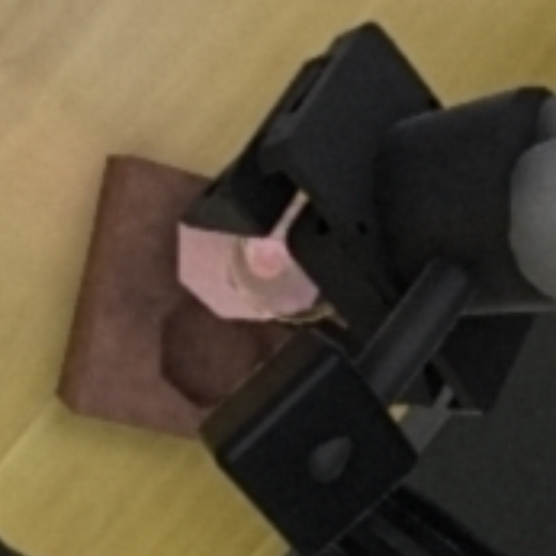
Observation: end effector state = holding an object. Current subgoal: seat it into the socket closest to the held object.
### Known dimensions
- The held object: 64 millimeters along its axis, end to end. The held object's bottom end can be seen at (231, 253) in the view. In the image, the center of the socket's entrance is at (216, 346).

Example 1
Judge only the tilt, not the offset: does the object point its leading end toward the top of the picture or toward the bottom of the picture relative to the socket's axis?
down

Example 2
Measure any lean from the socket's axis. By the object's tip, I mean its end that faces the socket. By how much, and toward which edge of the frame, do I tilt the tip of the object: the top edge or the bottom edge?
4° toward the top edge
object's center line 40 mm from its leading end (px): (284, 259)
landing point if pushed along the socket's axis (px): (215, 248)

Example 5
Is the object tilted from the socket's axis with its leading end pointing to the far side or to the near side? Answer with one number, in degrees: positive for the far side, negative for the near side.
-1
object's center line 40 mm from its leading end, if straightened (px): (280, 266)
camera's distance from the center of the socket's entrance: 38.7 cm

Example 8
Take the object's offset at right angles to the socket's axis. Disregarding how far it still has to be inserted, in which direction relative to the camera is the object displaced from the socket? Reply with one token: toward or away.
toward

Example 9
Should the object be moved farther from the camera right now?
Yes
